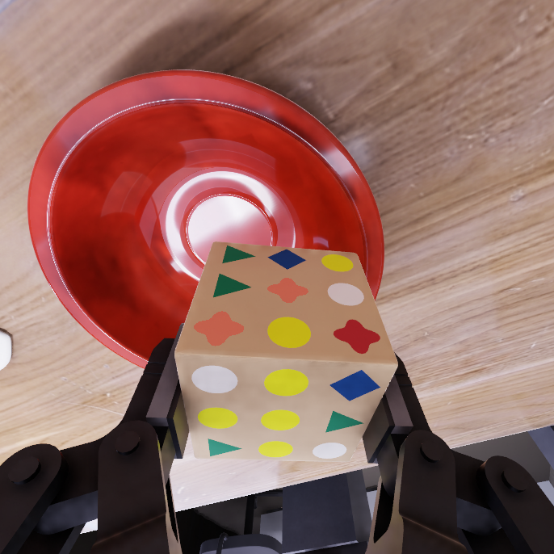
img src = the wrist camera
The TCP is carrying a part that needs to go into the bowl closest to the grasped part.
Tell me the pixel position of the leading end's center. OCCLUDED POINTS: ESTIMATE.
(280, 302)

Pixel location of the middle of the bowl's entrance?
(214, 280)

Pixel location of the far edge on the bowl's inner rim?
(203, 378)

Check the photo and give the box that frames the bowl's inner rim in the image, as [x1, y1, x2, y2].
[50, 101, 365, 380]

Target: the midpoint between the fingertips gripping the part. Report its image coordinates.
(280, 351)

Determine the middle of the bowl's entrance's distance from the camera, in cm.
15.6 cm

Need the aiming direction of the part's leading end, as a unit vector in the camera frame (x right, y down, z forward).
[-0.02, -0.63, 0.77]

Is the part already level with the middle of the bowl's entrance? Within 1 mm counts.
No

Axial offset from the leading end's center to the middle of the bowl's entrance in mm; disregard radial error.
18.0 mm

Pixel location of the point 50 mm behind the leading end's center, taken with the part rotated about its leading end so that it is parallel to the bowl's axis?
(277, 395)

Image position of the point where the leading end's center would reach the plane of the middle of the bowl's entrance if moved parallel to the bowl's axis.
(280, 280)

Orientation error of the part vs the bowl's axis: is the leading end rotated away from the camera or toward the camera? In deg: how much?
Toward, 3.3 degrees

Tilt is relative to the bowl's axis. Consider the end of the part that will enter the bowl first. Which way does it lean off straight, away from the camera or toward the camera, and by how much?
Toward the camera, 3.3°

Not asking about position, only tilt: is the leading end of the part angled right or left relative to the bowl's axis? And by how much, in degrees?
Left, 1.6 degrees

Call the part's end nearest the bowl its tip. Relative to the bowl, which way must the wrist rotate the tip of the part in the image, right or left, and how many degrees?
Right, 1.6 degrees
